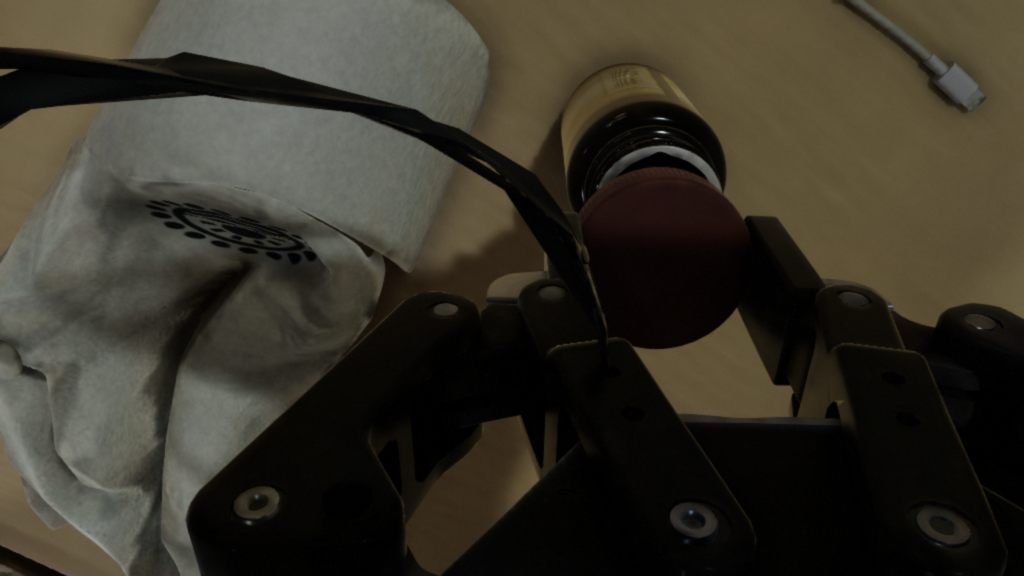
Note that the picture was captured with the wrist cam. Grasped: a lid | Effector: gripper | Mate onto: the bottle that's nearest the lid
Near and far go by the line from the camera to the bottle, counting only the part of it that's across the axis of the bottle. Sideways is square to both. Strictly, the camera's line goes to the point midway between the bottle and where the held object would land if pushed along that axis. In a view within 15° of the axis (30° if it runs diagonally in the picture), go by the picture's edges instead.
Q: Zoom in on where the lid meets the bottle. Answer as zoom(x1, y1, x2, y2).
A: zoom(510, 110, 810, 410)
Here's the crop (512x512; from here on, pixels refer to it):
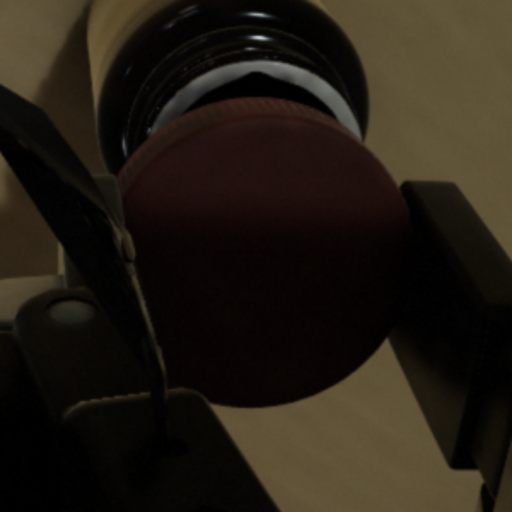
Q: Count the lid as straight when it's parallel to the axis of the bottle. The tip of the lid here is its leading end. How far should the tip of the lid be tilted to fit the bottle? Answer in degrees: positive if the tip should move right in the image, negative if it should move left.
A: +3°
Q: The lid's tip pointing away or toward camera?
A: away
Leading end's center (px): (245, 244)
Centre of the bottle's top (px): (251, 169)
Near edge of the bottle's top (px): (215, 69)
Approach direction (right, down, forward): [0.03, -0.46, 0.89]
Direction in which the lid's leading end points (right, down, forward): [0.02, -0.36, 0.93]
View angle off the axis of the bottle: 23°
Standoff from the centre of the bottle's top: 28 mm
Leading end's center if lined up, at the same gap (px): (281, 243)
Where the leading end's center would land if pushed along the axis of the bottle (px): (220, 170)
